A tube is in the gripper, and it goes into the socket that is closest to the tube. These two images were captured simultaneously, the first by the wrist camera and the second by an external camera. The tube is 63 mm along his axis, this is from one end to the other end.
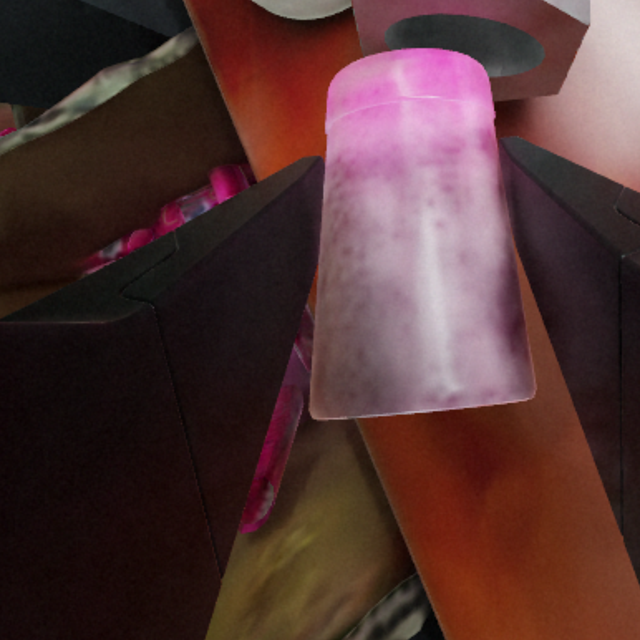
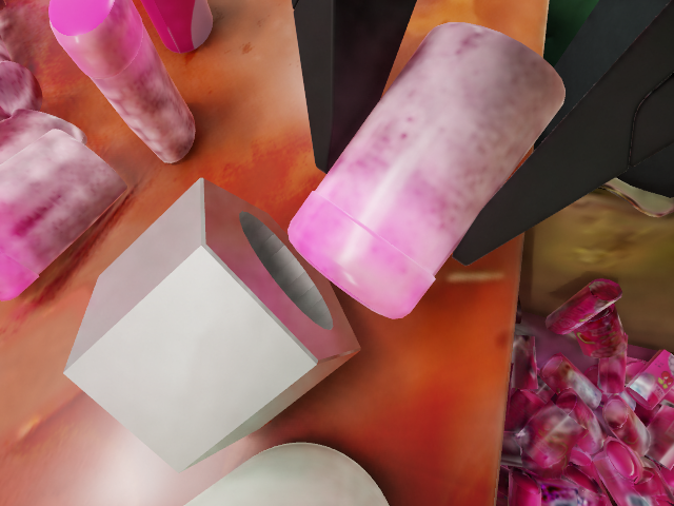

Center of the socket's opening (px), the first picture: [462, 48]
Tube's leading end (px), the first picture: [407, 69]
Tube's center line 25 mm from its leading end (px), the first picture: [412, 171]
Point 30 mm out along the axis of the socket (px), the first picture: [442, 162]
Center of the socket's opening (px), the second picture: [286, 267]
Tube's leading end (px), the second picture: [336, 280]
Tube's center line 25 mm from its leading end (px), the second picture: [396, 198]
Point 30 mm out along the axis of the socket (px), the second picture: [372, 192]
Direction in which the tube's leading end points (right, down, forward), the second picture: [-0.59, 0.81, 0.07]
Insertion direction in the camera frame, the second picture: [-0.76, 0.64, 0.15]
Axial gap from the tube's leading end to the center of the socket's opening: 9.1 mm
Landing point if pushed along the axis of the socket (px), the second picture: [309, 303]
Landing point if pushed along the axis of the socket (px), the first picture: [415, 39]
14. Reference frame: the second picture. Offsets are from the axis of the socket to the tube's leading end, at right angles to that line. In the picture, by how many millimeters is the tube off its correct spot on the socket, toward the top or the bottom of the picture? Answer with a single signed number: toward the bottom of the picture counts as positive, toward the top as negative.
+10.9 mm
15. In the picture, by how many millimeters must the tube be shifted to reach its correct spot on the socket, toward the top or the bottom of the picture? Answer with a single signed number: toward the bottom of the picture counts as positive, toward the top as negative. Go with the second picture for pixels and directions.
-10.9 mm
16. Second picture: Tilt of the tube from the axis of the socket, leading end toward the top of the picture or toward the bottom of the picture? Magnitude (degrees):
14° down
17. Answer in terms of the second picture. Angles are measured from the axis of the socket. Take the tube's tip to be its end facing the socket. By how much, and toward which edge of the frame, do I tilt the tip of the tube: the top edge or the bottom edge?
14° toward the top edge
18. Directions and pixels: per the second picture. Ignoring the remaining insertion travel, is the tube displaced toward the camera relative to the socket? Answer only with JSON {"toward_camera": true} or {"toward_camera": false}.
{"toward_camera": true}
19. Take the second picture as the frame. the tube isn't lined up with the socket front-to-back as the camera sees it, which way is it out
forward, toward the camera
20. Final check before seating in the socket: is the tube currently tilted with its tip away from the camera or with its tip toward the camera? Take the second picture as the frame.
It is tilted with its tip 4° toward the camera.
